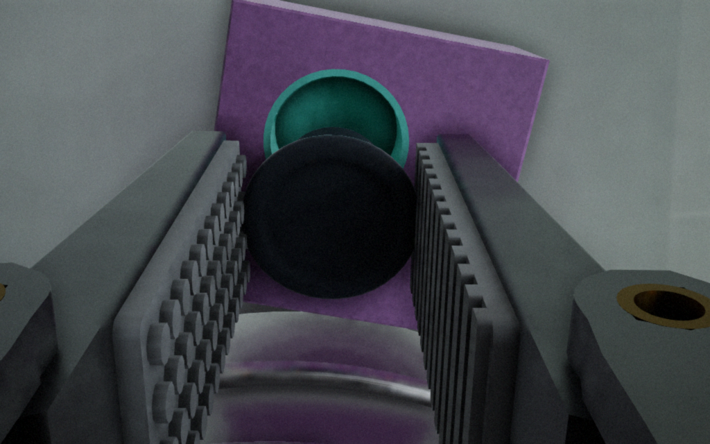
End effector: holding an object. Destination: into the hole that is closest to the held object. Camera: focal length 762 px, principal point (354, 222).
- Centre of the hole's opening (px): (336, 142)
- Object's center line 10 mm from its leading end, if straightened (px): (333, 192)

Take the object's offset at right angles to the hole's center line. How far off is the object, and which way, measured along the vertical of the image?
4.7 mm toward the bottom

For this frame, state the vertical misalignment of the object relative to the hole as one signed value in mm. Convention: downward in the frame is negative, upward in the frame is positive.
-4.7 mm
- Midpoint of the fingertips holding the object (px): (330, 220)
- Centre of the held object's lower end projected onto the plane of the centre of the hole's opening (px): (333, 171)

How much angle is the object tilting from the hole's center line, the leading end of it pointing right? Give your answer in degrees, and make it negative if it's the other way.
1.4

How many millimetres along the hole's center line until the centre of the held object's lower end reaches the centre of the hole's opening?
Can't tell exactly from nearly end-on: roughly 0 to 6 mm. A side view would help.
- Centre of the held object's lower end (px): (333, 175)

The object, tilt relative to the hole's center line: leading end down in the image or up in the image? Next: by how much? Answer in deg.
9.1° up

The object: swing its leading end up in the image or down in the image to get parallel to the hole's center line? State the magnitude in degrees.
9.1° down
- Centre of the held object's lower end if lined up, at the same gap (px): (336, 145)
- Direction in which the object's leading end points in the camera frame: [0.00, -0.45, 0.89]
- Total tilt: 9.3°
